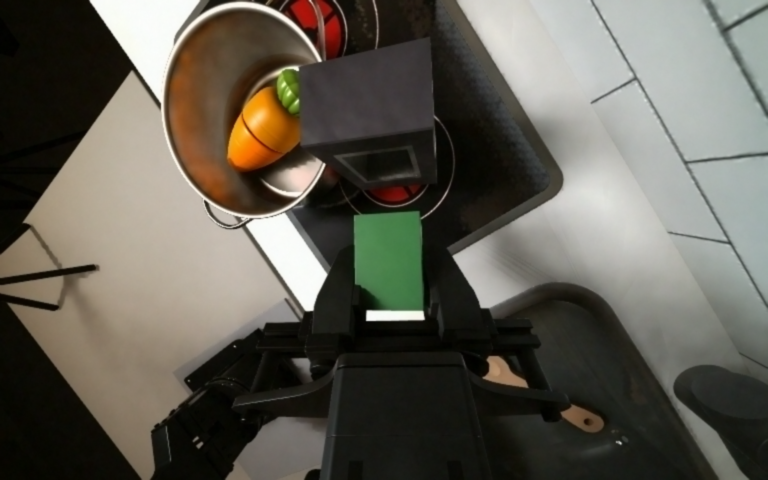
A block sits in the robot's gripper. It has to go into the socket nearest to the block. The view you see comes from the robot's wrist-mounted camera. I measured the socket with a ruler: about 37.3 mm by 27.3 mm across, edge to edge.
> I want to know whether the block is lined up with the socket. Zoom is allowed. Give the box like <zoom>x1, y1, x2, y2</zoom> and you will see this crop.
<zoom>290, 110, 520, 340</zoom>
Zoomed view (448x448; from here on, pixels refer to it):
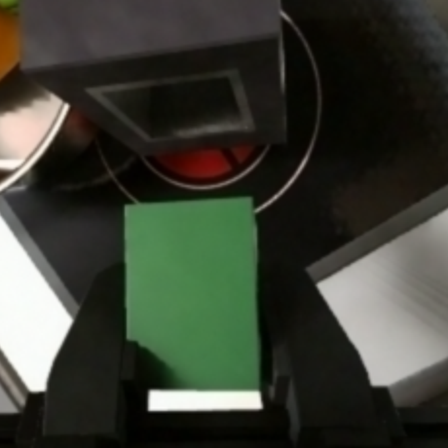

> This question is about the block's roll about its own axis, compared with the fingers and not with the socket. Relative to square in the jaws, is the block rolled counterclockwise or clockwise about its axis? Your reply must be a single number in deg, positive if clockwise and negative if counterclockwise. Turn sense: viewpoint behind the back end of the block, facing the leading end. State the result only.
-8

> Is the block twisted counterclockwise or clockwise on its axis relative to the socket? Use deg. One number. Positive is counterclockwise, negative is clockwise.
-3

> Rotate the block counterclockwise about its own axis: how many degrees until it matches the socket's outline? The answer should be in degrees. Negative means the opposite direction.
3

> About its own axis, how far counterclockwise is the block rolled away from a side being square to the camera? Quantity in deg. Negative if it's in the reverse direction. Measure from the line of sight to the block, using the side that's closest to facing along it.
8

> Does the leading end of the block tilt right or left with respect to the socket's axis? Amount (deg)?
1° right

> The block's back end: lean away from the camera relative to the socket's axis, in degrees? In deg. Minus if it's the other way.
-5

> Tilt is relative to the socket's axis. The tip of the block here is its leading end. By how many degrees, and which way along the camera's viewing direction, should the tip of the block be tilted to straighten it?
5° toward the camera
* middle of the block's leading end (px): (199, 216)
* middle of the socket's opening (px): (182, 113)
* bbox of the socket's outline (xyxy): [100, 76, 246, 138]
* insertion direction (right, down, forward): [-0.04, -1.00, 0.03]
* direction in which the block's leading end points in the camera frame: [-0.02, -0.99, 0.11]
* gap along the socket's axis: 25.5 mm
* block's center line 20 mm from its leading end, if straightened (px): (202, 299)
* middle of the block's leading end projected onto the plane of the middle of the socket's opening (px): (195, 111)
